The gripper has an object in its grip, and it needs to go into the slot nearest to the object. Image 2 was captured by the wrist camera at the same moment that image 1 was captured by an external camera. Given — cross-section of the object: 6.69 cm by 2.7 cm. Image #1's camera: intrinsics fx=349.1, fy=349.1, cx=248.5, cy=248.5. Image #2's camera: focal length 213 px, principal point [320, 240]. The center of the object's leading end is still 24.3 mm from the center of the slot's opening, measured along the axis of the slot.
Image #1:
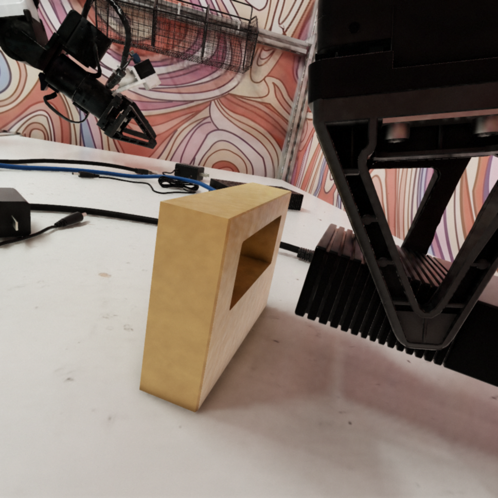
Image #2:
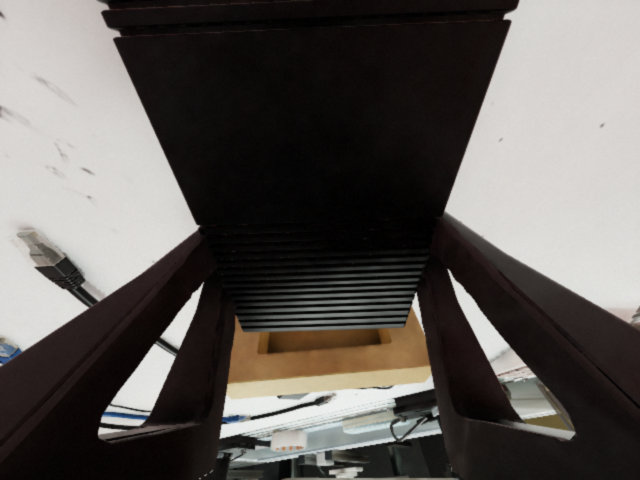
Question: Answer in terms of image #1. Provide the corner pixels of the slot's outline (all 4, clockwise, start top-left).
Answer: [242, 241], [281, 214], [271, 263], [229, 311]
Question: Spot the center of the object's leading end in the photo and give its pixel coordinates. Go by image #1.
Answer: [313, 259]
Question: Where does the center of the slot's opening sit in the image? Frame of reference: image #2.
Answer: [323, 322]
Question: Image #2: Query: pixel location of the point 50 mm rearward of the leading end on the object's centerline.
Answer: [318, 206]
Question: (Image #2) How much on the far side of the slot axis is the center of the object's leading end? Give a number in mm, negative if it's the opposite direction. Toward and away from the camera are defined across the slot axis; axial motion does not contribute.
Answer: -4.5
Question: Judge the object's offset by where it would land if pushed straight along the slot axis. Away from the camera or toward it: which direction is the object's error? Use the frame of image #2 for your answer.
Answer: Toward the camera.
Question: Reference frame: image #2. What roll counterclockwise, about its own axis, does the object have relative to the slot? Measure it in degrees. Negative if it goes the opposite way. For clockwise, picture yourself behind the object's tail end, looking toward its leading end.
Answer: -2.9
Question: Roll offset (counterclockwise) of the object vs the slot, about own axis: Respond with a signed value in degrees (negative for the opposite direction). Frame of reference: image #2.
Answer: -2.9
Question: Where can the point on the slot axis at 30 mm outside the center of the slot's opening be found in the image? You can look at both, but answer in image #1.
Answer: [324, 272]
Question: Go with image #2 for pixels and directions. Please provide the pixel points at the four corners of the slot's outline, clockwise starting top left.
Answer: [264, 304], [377, 295], [392, 343], [256, 355]
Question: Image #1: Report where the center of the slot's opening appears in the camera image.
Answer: [259, 254]
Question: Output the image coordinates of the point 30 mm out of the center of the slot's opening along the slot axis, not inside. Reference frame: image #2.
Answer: [320, 288]
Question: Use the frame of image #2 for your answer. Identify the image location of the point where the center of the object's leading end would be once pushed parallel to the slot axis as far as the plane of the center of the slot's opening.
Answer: [324, 330]
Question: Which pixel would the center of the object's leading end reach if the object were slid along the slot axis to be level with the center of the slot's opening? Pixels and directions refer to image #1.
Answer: [261, 245]
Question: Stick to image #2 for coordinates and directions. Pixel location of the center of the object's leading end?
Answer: [322, 304]
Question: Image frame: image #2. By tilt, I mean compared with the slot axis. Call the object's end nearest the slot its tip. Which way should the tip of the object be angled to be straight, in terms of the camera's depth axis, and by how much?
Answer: Away from the camera, 3.3°
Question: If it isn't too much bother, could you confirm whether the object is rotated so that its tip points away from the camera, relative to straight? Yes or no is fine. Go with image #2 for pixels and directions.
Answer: No
